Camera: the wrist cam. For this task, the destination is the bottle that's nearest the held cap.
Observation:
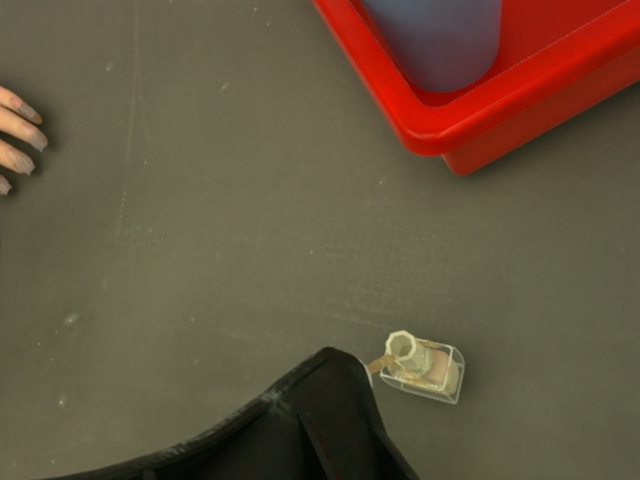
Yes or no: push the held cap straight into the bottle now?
No. Swing the held cap's back end 17° right and 24° up in the image, pivoting on its leading end. Shift the held cap 2.6 mm right and 4.3 mm up in the image. Then push it straight in.
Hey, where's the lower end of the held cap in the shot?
x=392, y=357
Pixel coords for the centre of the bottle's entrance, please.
x=401, y=345
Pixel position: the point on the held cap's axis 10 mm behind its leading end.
x=378, y=364
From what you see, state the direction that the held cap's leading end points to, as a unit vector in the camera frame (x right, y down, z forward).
[0.58, -0.09, 0.81]
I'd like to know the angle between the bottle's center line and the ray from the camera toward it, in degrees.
18
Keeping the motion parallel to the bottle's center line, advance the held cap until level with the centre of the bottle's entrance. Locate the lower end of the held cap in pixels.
x=394, y=358
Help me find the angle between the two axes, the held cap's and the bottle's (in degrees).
31
